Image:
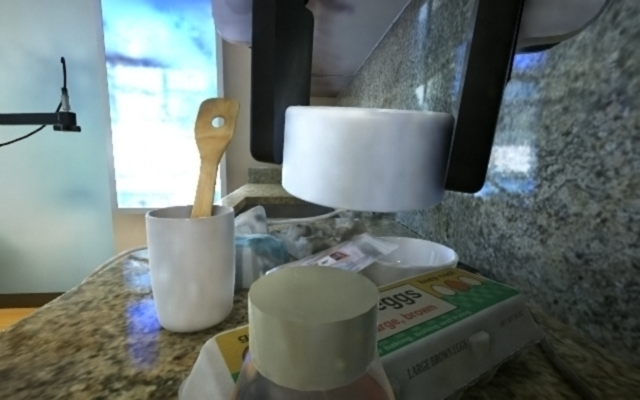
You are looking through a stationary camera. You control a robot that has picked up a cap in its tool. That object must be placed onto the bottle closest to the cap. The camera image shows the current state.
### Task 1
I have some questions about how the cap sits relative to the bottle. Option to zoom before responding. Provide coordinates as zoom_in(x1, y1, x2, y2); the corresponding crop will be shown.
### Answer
zoom_in(210, 0, 590, 380)
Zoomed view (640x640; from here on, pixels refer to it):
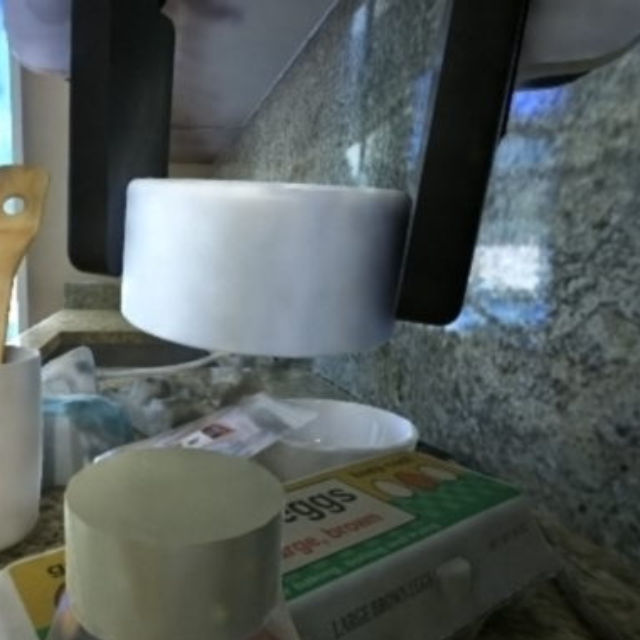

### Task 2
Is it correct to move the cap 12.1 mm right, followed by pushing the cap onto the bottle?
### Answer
Not yet. That move goes the wrong way. Swing the cap's back end 2° left and 10° away from the camera, pivoting on its lower end. Shift the cap 12.1 mm left. Then slide it straight on.
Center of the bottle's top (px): (174, 485)
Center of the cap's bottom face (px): (254, 311)
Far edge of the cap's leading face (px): (248, 283)
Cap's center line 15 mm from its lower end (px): (263, 212)
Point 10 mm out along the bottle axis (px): (175, 426)
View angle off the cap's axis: 75°
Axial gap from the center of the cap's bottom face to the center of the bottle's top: 28.7 mm
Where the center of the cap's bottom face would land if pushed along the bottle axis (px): (248, 487)
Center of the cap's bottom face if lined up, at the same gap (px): (176, 310)
